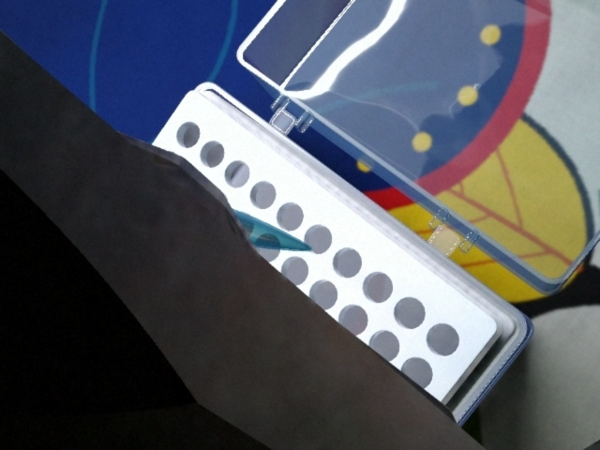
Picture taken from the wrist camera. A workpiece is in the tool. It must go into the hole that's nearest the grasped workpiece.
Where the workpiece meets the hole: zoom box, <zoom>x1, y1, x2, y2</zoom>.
<zoom>250, 200, 350, 300</zoom>
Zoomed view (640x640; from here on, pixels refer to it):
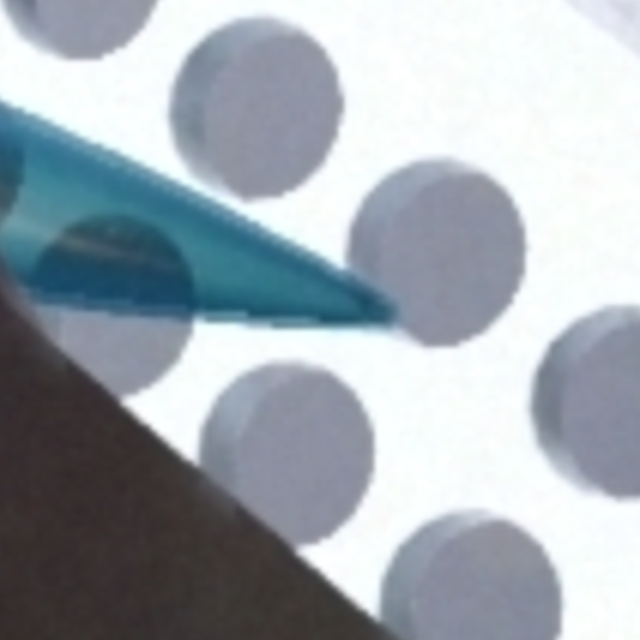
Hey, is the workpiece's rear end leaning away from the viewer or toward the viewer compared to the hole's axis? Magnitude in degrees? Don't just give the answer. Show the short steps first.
Leading end at [383, 314]
30 mm back along its center line: [78, 225]
If it were straight, that would be at [74, 222]
The difference has a component of 4.8 px toward the viewer
At about 25.67 px/mm, that's 4.8 / 25.67 = 0.2 mm
Its rear end leans asin(0.2 / 30) = 0° that way
Answer: 0 degrees
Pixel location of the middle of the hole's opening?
[436, 253]
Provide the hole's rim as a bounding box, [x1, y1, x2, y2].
[348, 160, 525, 346]
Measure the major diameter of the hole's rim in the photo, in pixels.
188 px
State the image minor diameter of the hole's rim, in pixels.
176 px
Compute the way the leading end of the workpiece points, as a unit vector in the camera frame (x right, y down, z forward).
[0.37, 0.13, 0.92]
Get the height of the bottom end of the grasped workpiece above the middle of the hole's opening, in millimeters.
2.3 mm
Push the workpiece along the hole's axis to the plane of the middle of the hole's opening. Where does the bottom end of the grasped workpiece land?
[404, 320]
